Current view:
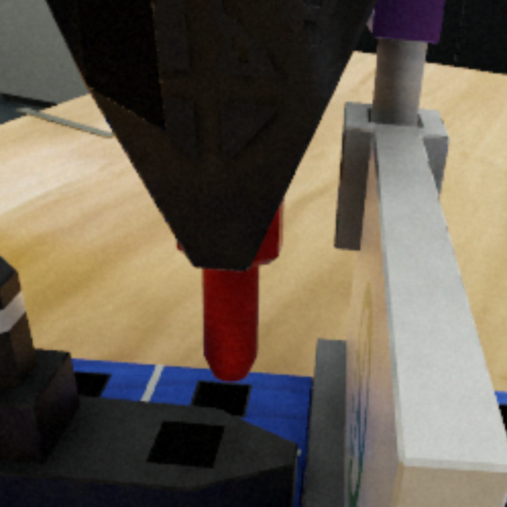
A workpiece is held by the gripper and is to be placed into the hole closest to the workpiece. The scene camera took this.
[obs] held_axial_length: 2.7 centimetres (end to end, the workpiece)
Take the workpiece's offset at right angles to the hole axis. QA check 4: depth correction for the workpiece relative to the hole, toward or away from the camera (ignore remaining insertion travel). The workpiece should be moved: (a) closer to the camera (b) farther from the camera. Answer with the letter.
a
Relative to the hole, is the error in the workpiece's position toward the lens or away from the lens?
Away from the lens
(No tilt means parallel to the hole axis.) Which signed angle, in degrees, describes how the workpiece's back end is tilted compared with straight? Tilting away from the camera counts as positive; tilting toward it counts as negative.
+8°
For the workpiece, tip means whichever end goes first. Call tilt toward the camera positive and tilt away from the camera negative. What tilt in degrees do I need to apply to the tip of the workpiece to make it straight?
-8°
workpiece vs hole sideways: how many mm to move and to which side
5.4 mm, left
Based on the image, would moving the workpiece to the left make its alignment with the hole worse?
No
